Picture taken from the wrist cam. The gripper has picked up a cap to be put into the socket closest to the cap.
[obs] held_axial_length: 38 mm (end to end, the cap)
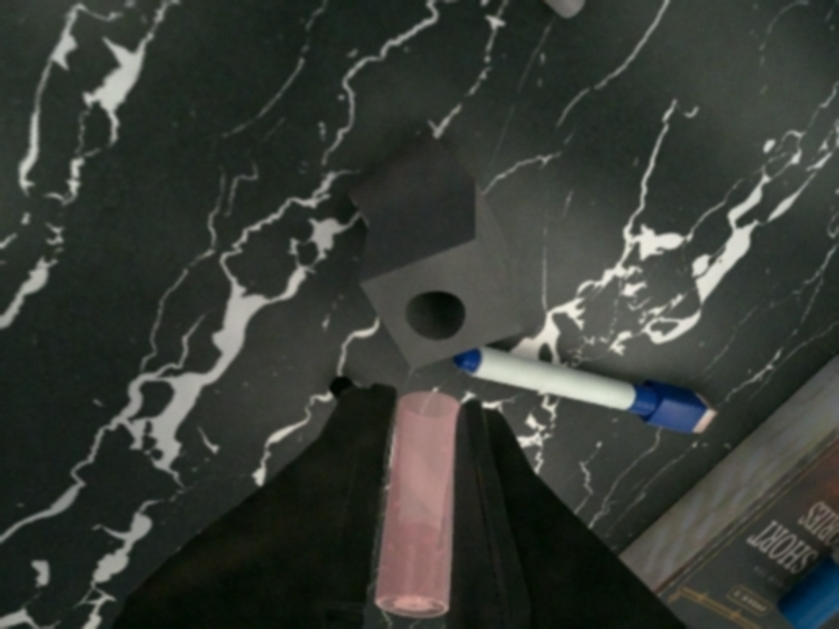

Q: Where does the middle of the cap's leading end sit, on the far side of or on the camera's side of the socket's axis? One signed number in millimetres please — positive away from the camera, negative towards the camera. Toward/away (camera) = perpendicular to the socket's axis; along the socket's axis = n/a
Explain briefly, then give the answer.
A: Leading end at x=429, y=405, socket at x=435, y=315
Gap along the axis ≈ 33.4 mm
Pushed straight in, it lands at x=436, y=305
Its miss has a component of 10.1 px towards the camera
Scale that way ≈ 3.66 px/mm
Offset = 10.1 / 3.66 = 2.8 mm
Final answer: -2.8
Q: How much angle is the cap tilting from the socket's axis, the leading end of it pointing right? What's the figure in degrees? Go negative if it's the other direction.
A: 1
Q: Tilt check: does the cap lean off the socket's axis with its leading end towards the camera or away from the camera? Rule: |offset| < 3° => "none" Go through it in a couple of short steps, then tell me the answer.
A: If it were straight, the cap would be seen about 41° from end-on
It's seen about 63° from end-on
Its back end leans 63 - 41 = 22° away from the camera, so its leading end points towards the camera
Final answer: towards
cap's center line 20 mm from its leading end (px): x=421, y=504
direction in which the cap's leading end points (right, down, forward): [0.08, -0.84, 0.54]
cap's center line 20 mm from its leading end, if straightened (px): x=425, y=481
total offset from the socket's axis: 2.8 mm
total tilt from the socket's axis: 22°
